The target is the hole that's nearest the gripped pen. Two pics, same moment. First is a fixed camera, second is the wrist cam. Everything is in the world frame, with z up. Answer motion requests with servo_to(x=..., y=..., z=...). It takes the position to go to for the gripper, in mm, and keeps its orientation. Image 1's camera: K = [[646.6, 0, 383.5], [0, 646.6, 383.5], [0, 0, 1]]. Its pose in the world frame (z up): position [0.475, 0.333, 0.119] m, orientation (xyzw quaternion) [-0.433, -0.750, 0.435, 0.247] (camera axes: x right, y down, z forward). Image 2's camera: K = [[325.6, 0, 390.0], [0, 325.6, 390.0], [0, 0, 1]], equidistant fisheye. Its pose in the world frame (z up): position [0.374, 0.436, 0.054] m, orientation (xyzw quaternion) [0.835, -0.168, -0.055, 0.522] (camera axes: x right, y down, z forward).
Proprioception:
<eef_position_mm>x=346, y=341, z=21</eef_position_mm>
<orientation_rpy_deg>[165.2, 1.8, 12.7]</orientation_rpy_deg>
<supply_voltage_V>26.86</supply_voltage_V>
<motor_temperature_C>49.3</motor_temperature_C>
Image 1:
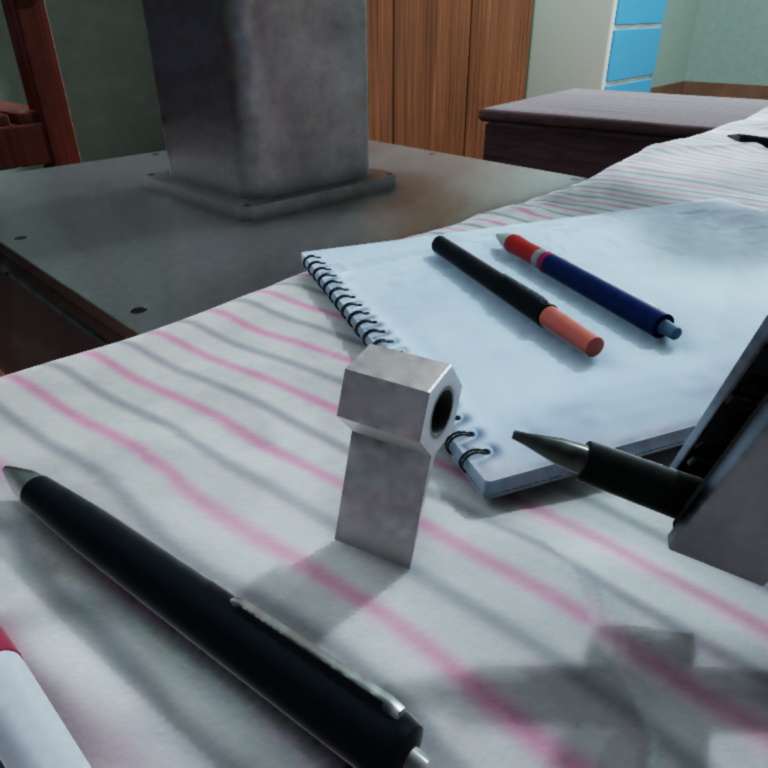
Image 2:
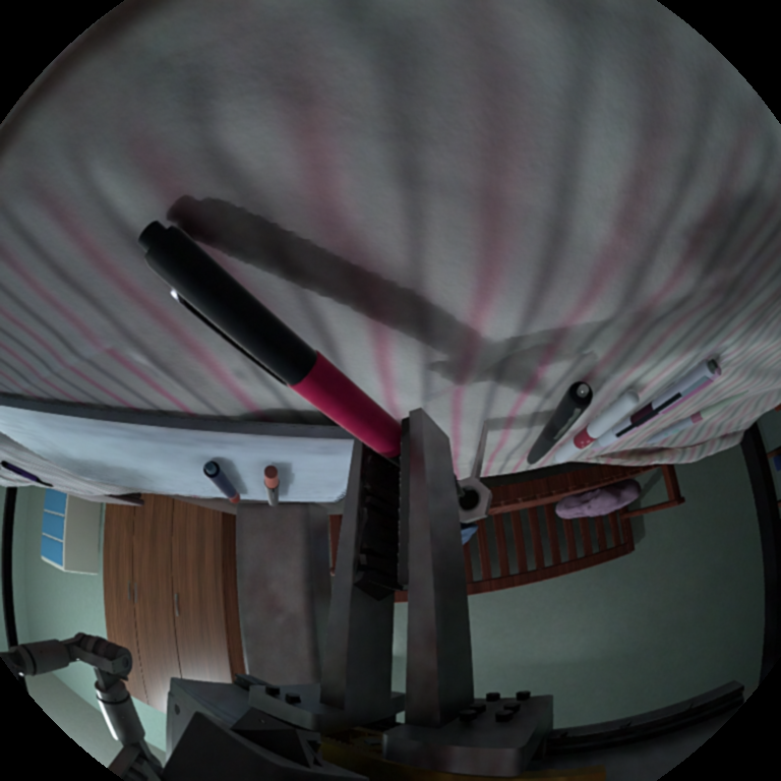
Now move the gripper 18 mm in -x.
servo_to(x=328, y=341, z=21)
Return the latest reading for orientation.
[165.2, 1.8, 12.7]
